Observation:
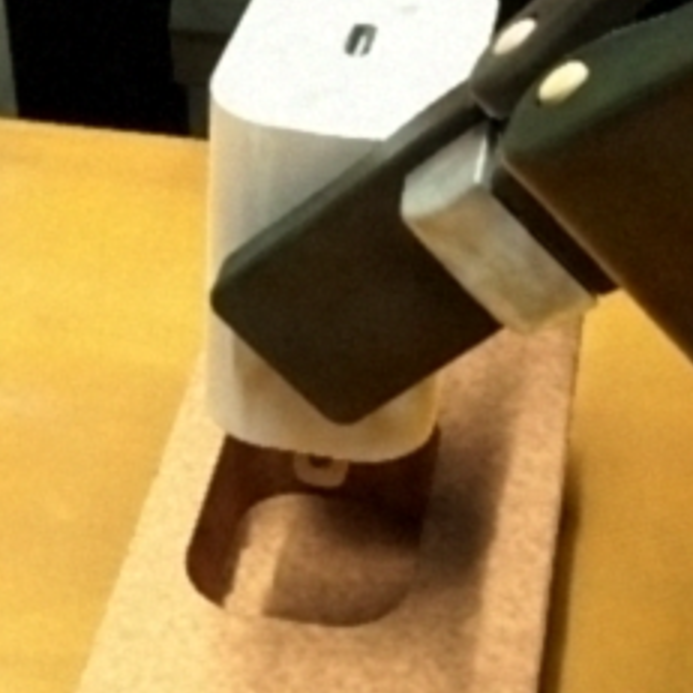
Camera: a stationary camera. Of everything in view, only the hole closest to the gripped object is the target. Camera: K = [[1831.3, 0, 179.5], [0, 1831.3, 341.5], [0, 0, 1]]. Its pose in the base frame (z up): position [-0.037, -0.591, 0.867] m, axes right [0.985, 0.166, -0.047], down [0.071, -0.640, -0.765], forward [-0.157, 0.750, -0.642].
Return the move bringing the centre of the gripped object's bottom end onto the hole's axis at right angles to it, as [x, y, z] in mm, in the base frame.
[-1.5, -0.1, 0.0]
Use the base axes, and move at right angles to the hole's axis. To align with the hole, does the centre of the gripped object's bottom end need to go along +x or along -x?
-x
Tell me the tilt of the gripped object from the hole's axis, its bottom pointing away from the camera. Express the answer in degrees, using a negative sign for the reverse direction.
-5
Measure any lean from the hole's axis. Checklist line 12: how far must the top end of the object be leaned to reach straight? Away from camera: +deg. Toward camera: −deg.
-5°
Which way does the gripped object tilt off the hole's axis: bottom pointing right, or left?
left
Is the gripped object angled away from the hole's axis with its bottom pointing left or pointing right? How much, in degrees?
3° left
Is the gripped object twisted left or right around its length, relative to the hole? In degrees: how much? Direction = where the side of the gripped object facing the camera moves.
0°
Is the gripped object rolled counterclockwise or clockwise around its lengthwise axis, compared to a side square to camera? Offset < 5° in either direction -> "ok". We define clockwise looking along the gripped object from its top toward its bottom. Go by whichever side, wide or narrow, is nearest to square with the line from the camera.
clockwise
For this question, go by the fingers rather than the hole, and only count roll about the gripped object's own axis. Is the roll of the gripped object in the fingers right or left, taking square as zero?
left
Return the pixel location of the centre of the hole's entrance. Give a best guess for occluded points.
[316, 494]
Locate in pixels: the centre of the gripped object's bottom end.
[328, 451]
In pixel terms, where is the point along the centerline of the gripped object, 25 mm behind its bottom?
[341, 287]
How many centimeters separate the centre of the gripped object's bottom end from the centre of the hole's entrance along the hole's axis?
0.8 cm
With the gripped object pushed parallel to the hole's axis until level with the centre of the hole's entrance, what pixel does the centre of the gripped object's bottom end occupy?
[328, 495]
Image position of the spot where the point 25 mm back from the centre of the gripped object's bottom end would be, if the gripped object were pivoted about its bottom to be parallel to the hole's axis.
[329, 297]
